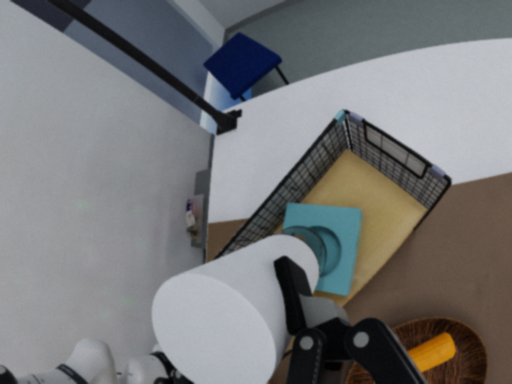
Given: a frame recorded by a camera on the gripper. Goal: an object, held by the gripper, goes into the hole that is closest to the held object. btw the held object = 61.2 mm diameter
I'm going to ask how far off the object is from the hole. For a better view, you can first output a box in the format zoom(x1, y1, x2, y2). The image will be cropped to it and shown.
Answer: zoom(110, 84, 410, 384)
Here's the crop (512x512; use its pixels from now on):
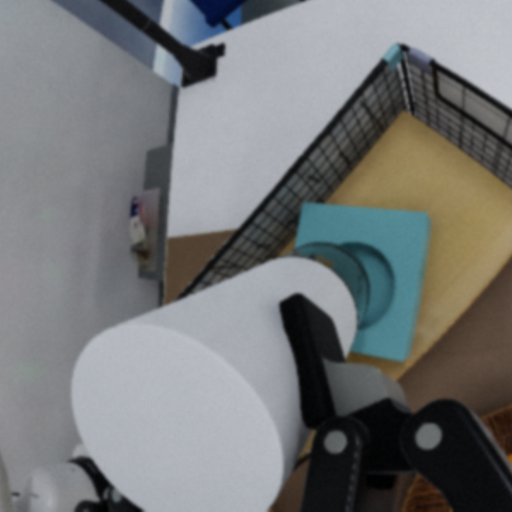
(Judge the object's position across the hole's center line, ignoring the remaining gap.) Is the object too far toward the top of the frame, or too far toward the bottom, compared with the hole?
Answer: Too far toward the bottom
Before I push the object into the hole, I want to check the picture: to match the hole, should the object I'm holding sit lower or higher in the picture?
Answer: higher
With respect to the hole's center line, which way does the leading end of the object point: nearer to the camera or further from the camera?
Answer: Further
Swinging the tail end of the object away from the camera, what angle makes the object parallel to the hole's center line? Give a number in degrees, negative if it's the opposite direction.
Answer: +11
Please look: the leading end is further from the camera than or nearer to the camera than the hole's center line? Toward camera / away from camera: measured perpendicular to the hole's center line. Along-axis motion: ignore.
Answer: Further
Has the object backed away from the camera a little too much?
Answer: Yes
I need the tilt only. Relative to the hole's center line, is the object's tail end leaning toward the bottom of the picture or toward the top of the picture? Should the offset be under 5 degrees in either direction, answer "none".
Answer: Down
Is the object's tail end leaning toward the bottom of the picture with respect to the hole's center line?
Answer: Yes
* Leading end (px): (321, 289)
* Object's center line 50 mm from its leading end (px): (302, 309)
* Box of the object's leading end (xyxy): [275, 241, 370, 336]
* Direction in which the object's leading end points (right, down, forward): [0.36, 0.05, 0.93]
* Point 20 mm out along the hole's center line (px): (342, 284)
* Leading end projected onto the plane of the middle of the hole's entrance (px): (340, 292)
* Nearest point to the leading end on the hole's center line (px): (333, 282)
